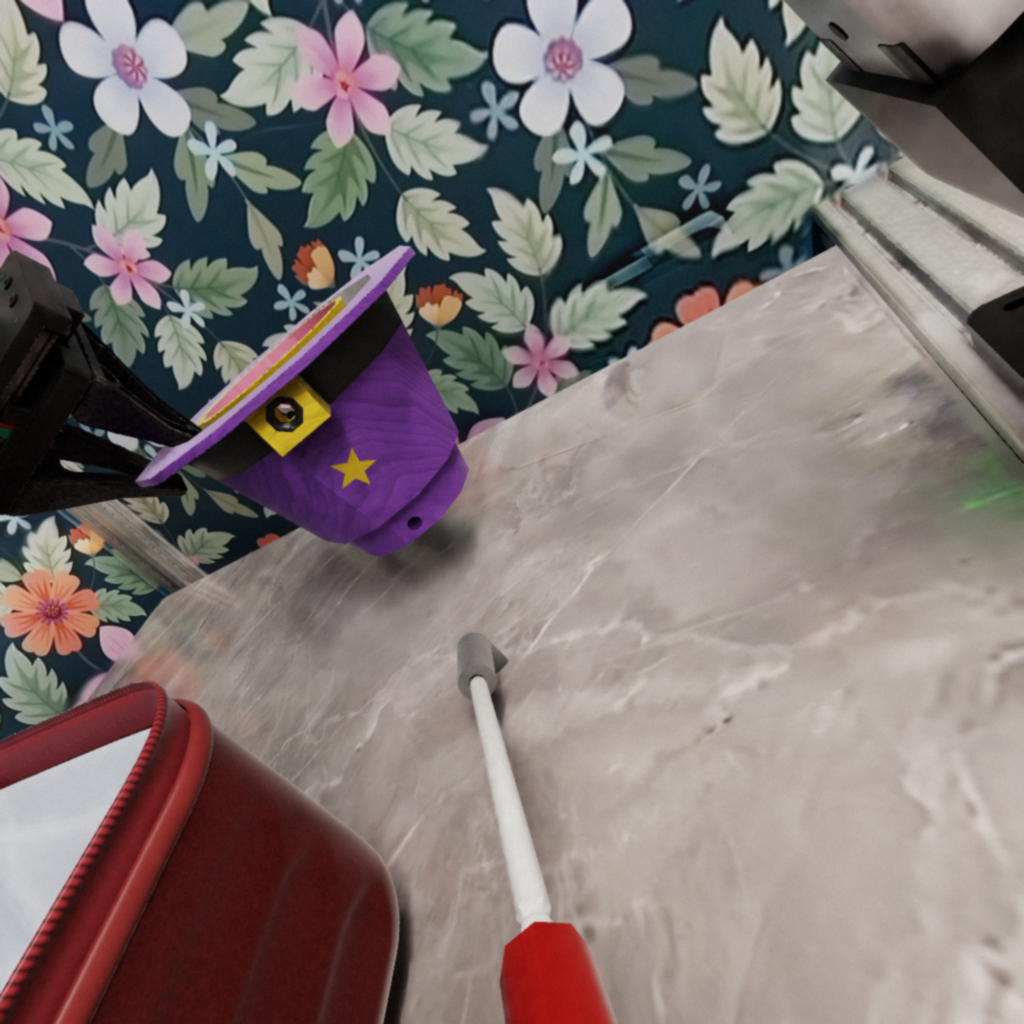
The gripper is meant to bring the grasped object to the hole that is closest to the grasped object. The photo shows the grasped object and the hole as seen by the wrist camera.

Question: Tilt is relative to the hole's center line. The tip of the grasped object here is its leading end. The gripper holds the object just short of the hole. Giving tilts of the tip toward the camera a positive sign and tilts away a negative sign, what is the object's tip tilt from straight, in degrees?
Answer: -6.5°
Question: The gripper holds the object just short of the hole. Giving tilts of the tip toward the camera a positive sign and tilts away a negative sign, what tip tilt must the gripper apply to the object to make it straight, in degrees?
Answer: +6.5°
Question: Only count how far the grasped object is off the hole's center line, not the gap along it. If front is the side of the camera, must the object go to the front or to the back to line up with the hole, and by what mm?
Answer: To the back, 3 mm.
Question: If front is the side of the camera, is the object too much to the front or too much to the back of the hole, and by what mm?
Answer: Too much to the front, 3 mm.
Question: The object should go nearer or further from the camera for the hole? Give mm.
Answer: Further, 3 mm.
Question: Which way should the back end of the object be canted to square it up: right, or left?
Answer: It should be canted left.
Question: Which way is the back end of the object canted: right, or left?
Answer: It's canted right.
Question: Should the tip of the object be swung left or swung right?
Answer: It should be swung right.
